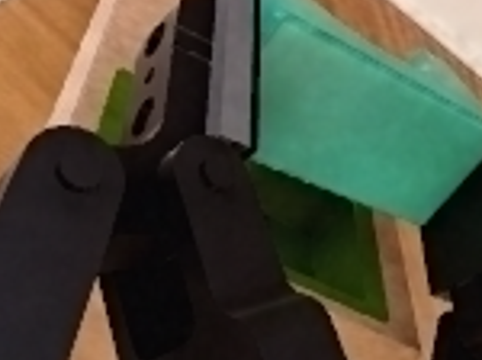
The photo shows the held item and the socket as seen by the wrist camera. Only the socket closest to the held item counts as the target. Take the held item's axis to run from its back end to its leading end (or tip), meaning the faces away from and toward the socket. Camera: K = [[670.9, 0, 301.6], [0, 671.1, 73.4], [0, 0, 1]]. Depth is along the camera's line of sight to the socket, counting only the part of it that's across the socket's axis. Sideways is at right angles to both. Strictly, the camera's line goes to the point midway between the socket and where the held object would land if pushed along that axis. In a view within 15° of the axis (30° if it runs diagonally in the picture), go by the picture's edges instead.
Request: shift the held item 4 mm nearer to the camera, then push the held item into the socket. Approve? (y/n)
No. Swing the held item's back end 6 deg to the right and 8 deg nearer to the camera, pivoting on its leading end. Roll it 9 deg clockwise, as seen from its back end. Then make that move, and slide it straight in.
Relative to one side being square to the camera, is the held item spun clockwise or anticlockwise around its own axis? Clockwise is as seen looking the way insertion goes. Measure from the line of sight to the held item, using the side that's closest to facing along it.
anticlockwise
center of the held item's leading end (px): (299, 145)
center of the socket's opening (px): (253, 194)
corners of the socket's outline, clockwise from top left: (141, 87), (352, 199), (366, 303), (114, 188)
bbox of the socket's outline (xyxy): [114, 87, 366, 303]
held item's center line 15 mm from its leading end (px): (339, 93)
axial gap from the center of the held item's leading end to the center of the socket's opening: 15 mm
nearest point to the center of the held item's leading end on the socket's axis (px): (293, 154)
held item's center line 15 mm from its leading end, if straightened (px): (343, 101)
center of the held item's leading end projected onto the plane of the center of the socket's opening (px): (259, 185)
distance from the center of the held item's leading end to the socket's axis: 4 mm
